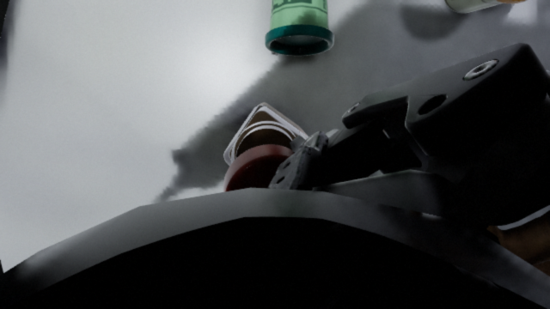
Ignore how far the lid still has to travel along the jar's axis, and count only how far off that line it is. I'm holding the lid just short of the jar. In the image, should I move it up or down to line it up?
up
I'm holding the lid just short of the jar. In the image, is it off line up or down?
down
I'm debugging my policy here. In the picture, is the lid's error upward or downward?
Downward
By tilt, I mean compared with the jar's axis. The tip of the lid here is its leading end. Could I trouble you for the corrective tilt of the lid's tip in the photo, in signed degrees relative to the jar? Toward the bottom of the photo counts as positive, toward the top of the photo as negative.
+10°
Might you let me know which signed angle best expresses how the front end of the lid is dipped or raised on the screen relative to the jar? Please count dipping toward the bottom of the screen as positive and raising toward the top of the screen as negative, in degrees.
-10°
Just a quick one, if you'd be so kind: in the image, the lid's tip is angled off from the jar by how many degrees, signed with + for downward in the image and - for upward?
-10°
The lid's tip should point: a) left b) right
b
